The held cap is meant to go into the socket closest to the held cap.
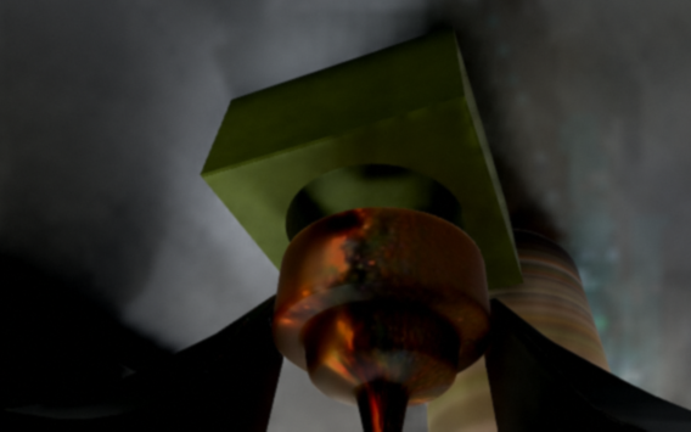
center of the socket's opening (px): [375, 232]
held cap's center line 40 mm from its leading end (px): [380, 417]
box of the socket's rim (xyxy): [285, 164, 466, 286]
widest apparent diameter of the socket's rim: 181 px
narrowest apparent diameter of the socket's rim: 122 px
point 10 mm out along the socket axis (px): [374, 256]
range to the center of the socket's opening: 16.9 cm
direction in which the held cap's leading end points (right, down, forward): [0.01, -0.71, 0.71]
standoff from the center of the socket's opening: 22.2 mm
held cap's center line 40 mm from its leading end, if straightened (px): [379, 414]
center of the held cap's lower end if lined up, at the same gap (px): [373, 288]
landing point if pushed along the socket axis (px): [384, 217]
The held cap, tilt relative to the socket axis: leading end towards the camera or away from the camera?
towards
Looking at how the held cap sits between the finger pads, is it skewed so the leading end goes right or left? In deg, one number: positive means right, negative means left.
-1.0
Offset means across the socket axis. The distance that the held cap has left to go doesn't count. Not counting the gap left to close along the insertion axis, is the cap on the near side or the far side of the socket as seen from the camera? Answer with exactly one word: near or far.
near
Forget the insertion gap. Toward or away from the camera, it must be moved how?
Away from the camera
